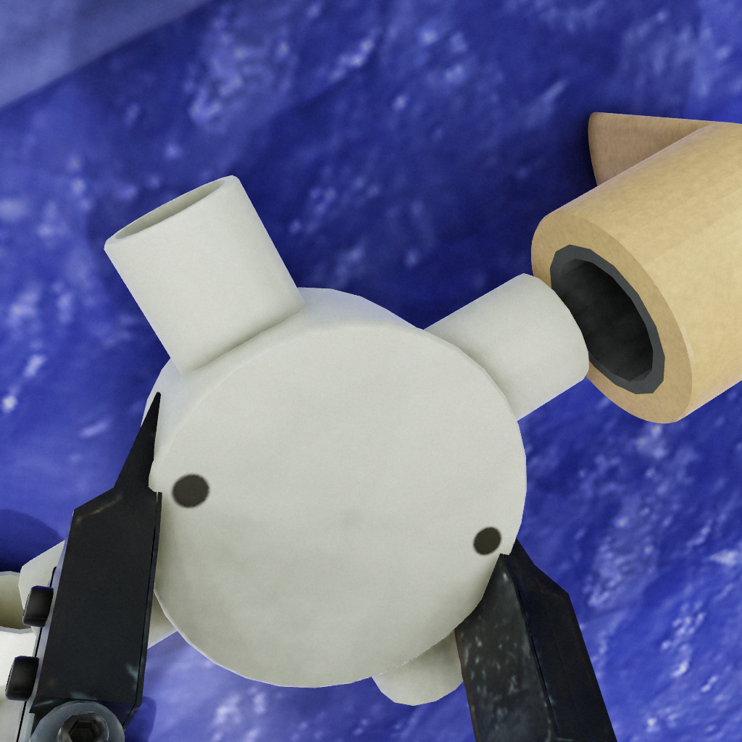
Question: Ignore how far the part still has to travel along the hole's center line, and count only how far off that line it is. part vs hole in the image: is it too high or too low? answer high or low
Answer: high

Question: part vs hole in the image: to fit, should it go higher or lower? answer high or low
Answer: low

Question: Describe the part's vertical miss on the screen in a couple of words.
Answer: Too far up

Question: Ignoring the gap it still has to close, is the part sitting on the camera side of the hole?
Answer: No

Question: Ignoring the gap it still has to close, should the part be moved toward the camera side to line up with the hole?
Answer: Yes

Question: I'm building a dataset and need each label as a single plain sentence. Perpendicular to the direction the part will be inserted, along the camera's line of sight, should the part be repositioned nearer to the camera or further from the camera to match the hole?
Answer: It should be repositioned nearer to the camera.

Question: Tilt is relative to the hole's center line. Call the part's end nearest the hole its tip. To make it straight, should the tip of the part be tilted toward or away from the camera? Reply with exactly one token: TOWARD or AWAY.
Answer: AWAY

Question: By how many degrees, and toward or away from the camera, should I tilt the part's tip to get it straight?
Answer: 2 degrees, away from the camera.
